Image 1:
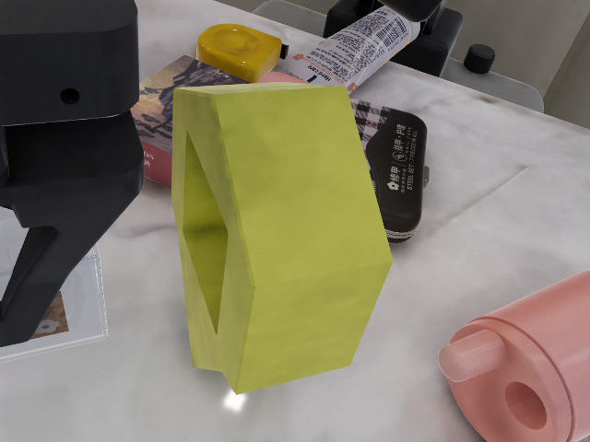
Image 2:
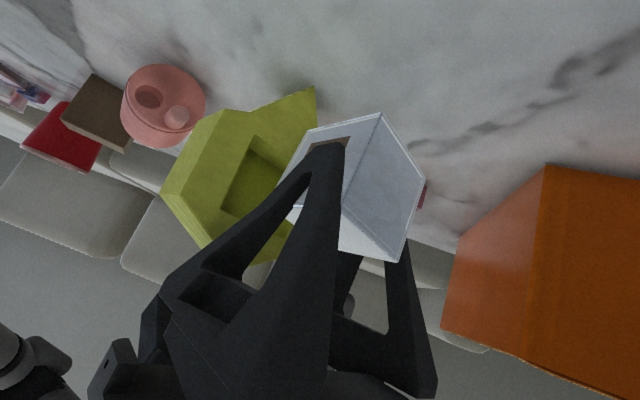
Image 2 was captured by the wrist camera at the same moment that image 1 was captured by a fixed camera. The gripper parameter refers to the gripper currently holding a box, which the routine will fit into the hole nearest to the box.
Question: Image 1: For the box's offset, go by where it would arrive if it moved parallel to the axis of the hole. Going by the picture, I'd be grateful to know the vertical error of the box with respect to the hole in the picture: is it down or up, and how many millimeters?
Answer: Up, 2.7 mm
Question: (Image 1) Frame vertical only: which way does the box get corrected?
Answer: Toward the bottom
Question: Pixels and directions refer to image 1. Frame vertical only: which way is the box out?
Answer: Toward the top
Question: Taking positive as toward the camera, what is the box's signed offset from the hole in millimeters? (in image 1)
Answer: -6.6 mm
